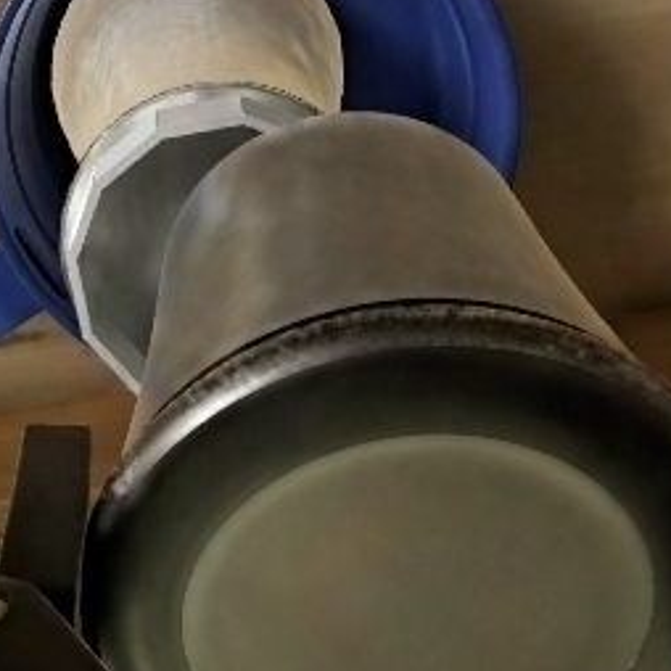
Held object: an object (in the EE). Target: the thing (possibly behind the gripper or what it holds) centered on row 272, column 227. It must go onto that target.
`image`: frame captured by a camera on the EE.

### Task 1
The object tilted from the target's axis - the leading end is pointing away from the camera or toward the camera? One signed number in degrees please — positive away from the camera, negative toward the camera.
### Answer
-12
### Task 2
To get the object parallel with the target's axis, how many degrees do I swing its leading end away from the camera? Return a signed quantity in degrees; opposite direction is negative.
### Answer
12
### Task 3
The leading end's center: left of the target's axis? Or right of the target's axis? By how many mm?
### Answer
15.0 mm right
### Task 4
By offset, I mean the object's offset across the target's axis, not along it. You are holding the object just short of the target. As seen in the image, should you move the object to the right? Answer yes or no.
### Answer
No
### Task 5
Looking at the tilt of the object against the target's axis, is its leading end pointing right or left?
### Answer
Right
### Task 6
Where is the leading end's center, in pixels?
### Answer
(344, 278)
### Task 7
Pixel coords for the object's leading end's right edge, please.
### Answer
(528, 236)
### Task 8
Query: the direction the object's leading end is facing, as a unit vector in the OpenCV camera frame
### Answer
[0.00, -0.54, 0.84]
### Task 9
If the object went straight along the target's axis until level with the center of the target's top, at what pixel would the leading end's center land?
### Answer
(336, 257)
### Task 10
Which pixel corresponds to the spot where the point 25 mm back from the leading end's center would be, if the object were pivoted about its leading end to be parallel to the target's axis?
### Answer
(371, 348)
